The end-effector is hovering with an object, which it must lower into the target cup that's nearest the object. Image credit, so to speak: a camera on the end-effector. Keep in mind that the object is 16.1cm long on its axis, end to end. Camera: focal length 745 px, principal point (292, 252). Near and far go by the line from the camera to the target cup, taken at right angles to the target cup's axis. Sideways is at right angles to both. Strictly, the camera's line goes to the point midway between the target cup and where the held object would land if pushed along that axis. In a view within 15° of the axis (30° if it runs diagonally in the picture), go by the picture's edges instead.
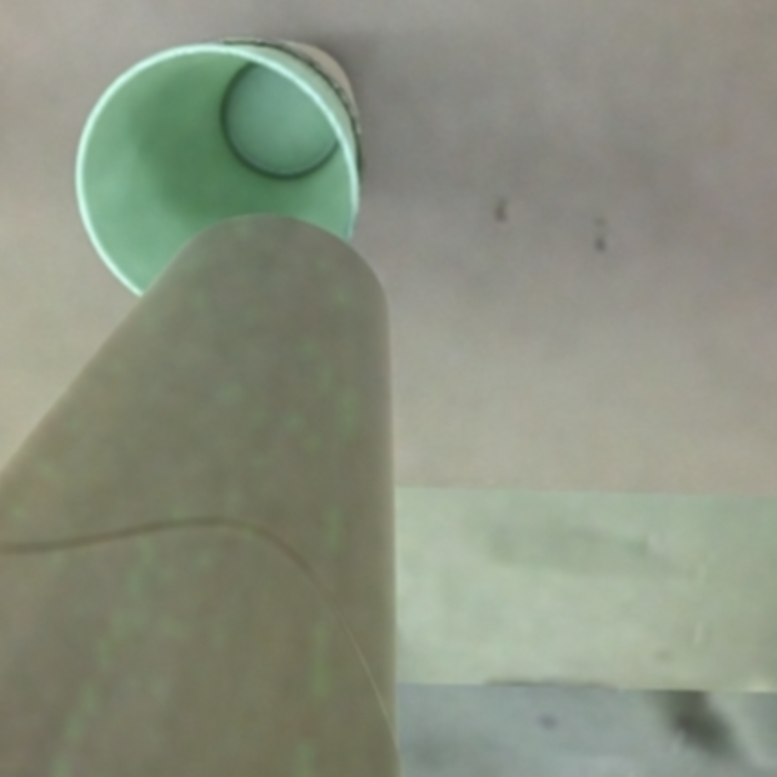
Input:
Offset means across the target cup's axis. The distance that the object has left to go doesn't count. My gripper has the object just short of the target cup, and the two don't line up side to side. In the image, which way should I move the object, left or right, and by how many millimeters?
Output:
Left, 34 mm
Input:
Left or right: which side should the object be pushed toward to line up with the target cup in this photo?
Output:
left
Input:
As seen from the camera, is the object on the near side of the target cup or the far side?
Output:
far
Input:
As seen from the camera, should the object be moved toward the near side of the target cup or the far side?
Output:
near
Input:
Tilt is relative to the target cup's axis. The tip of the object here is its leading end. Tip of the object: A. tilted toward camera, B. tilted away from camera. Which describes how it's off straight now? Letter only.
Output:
A
